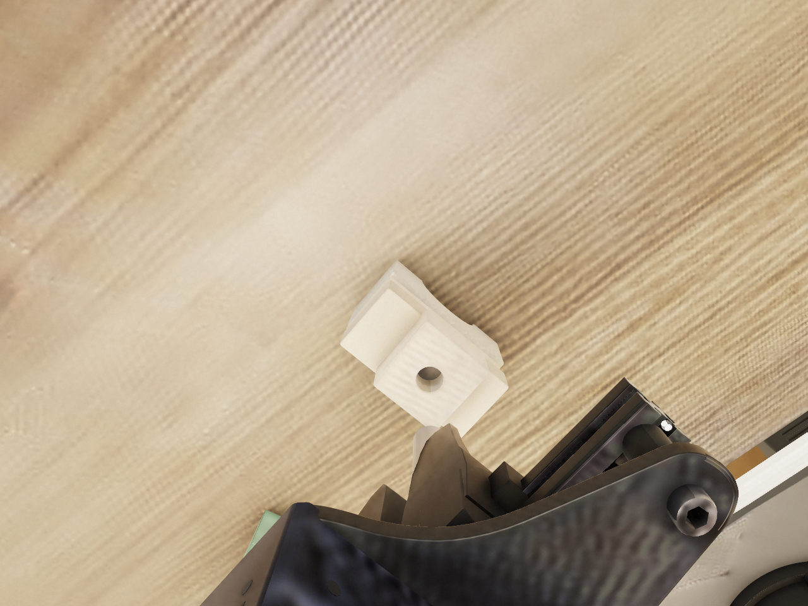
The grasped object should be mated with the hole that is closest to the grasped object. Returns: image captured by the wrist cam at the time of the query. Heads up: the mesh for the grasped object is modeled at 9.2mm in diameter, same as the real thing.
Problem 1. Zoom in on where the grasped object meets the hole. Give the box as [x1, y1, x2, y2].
[320, 310, 510, 500]
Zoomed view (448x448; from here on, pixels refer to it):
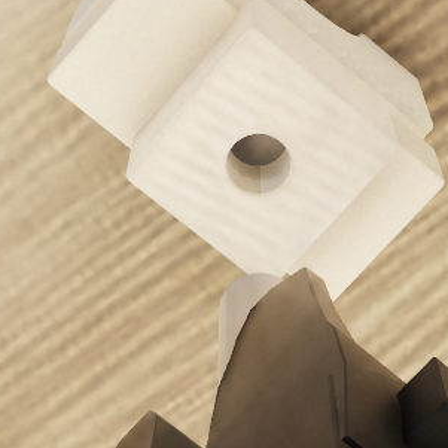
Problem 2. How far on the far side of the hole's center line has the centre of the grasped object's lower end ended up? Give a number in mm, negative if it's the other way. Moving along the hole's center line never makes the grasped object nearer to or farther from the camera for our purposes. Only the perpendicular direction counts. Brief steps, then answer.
Leading end at [260, 309], hole at [258, 165]
Gap along the axis ≈ 57.9 mm
Pushed straight in, it lands at [256, 136]
Its miss has a component of 29.6 px to the near side
Scale that way ≈ 6.37 px/mm
Offset = 29.6 / 6.37 = 4.6 mm
Answer: -4.6
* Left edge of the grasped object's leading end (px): [219, 310]
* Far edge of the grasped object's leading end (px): [260, 346]
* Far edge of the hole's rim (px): [259, 196]
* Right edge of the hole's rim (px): [291, 165]
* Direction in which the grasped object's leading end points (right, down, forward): [0.02, -0.24, 0.97]
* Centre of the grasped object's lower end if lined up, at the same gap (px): [262, 347]
